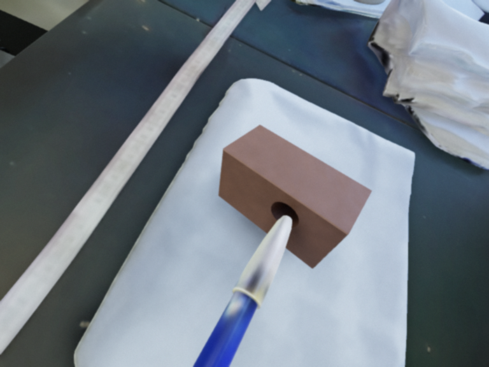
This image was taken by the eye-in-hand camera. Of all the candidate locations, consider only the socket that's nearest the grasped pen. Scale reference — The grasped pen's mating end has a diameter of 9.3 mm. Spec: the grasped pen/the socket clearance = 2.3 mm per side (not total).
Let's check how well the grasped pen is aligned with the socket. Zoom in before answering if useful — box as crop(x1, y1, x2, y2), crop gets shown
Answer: crop(210, 170, 330, 290)
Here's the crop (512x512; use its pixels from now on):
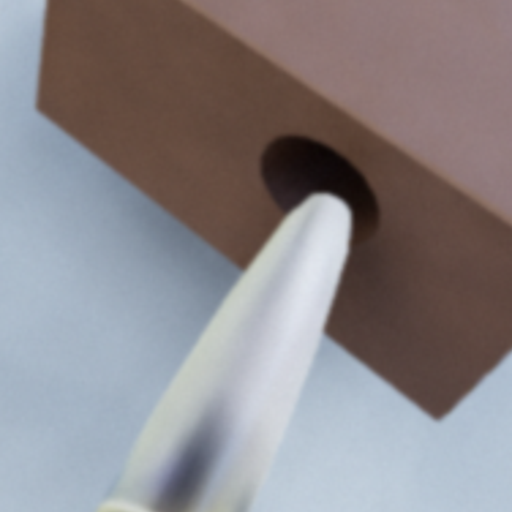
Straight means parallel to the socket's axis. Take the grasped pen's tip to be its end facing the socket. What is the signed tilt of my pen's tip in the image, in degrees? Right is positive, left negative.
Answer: -9°
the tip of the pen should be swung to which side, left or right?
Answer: right
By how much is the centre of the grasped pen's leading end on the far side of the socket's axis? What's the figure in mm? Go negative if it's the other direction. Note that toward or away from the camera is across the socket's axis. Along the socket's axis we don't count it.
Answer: -4.1
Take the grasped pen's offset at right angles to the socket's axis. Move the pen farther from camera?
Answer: Yes
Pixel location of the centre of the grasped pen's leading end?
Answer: x=330, y=206
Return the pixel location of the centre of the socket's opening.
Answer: x=317, y=191
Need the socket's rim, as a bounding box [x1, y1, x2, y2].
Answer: [260, 135, 379, 245]
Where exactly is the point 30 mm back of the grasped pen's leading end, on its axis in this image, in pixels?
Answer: x=191, y=478
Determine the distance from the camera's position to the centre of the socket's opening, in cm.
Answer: 10.1 cm
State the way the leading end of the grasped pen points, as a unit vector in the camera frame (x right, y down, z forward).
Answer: [0.48, -0.59, 0.65]
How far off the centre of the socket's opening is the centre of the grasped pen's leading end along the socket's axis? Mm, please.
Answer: 3.4 mm
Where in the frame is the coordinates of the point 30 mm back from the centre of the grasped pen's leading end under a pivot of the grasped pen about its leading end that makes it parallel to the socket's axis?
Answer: x=135, y=441
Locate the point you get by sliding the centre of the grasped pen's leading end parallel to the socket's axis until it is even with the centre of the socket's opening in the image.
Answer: x=348, y=185
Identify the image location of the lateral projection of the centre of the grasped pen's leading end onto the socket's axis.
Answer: x=300, y=212
